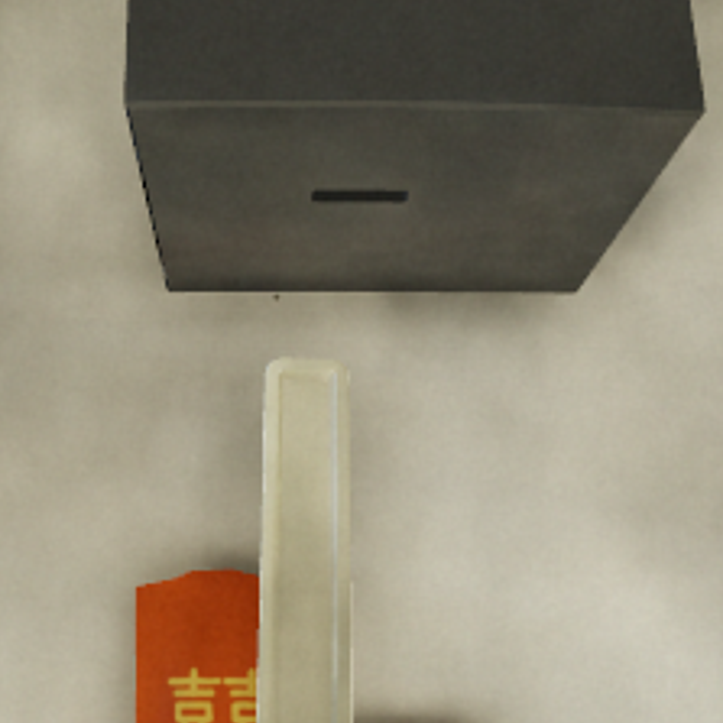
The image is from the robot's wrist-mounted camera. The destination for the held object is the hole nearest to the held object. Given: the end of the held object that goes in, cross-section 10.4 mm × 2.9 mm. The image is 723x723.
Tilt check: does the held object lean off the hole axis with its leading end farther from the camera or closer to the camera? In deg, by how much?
1 degree farther
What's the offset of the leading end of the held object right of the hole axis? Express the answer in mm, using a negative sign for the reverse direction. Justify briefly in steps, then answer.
Leading end at [307, 362], hole at [360, 196]
Gap along the axis ≈ 21.0 mm
Pushed straight in, it lands at [304, 191]
Its miss has a component of 55.2 px left
Scale that way ≈ 8.36 px/mm
Offset = 55.2 / 8.36 = 6.6 mm
=> -6.6
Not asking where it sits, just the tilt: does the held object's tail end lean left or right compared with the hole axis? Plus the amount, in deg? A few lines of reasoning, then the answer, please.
Leading end at [307, 362]
30 mm back along its center line: [304, 624]
If it were straight, that would be at [308, 624]
The difference has a component of 4.3 px left
At about 9.05 px/mm, that's 4.3 / 9.05 = 0.5 mm
Its tail end leans asin(0.5 / 30) = 1° that way, so its leading end points right
=> 1 degree left
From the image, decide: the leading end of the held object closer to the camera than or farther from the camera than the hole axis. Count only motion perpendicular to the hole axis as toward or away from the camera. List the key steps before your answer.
Leading end at [307, 362], hole at [360, 196]
Gap along the axis ≈ 21.0 mm
Pushed straight in, it lands at [304, 191]
Its miss has a component of 5.6 px closer to the camera
Scale that way ≈ 3.13 px/mm
Offset = 5.6 / 3.13 = 1.8 mm
=> Closer
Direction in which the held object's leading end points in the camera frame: [0.02, -0.98, 0.22]
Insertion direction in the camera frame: [0.00, -0.98, 0.20]
